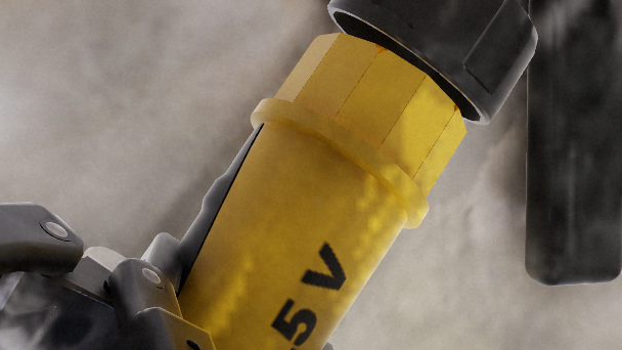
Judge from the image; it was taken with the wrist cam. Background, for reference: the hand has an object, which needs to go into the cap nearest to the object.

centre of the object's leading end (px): [386, 91]
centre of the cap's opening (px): [405, 67]
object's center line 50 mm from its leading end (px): [280, 253]
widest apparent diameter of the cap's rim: 180 px
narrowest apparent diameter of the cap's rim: 28 px
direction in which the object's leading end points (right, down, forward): [0.55, -0.82, 0.19]
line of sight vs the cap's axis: 81°
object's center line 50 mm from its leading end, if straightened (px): [272, 245]
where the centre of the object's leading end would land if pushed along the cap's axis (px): [406, 65]

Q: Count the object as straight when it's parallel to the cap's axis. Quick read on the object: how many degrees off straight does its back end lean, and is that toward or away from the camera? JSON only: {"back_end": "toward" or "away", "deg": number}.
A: {"back_end": "toward", "deg": 15}

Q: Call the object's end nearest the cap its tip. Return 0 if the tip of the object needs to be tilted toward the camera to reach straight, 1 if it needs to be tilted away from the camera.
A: 0

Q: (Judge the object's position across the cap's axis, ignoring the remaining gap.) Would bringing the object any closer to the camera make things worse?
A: Yes

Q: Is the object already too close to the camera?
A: Yes

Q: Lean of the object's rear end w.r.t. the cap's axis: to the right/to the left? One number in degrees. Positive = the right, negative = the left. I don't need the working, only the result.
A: 3

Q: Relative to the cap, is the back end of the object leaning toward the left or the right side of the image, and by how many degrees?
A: Toward the right side, 3 degrees
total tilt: 15°
